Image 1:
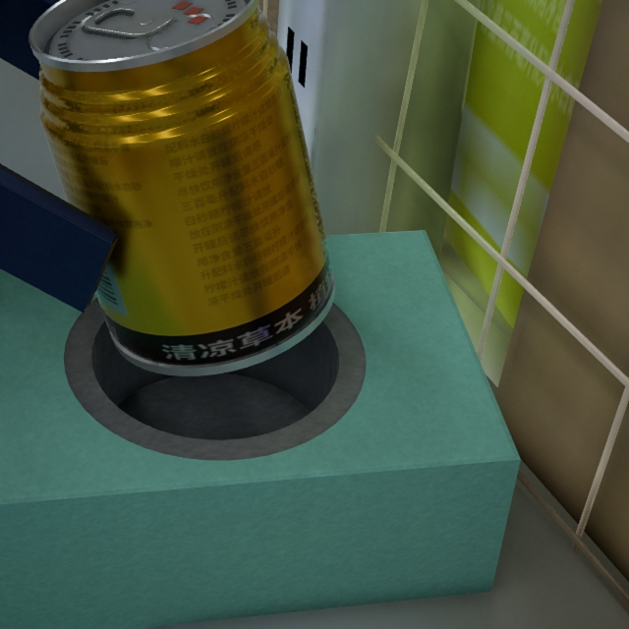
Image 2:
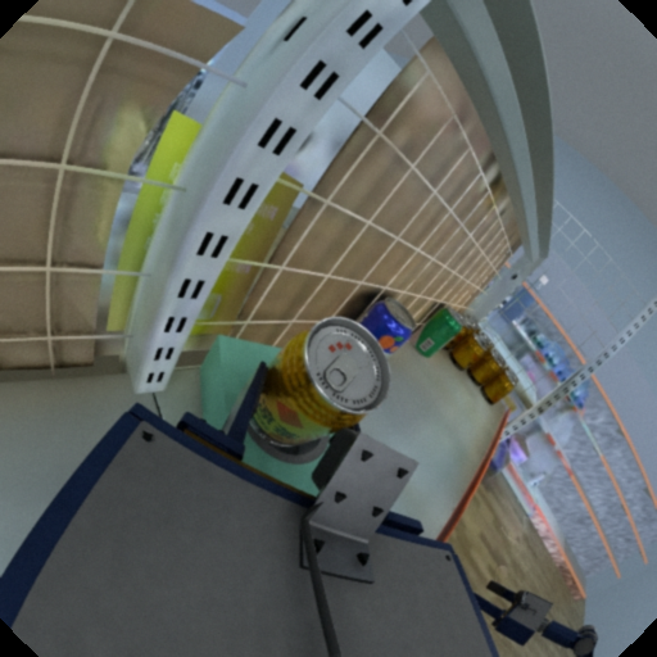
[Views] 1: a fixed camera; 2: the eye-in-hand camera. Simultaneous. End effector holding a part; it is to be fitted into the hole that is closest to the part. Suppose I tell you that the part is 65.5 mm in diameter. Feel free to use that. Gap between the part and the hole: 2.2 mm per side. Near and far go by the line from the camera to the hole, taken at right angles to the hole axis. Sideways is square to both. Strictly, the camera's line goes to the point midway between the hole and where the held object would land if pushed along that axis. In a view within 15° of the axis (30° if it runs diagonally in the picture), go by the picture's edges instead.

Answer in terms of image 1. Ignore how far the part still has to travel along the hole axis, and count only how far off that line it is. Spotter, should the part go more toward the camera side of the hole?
Yes
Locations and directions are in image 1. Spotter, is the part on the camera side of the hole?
No
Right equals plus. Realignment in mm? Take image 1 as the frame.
-1 mm
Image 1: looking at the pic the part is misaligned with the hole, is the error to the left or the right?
to the right
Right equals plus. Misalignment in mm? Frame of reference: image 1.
1 mm
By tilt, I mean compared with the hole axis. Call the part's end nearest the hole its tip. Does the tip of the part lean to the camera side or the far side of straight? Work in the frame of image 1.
It leans to the camera side, by 5°.
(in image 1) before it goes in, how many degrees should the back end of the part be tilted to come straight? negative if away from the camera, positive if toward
+5°
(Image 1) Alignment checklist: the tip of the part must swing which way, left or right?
left
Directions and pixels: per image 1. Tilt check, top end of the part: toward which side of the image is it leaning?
Left
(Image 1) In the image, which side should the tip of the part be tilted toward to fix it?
Left
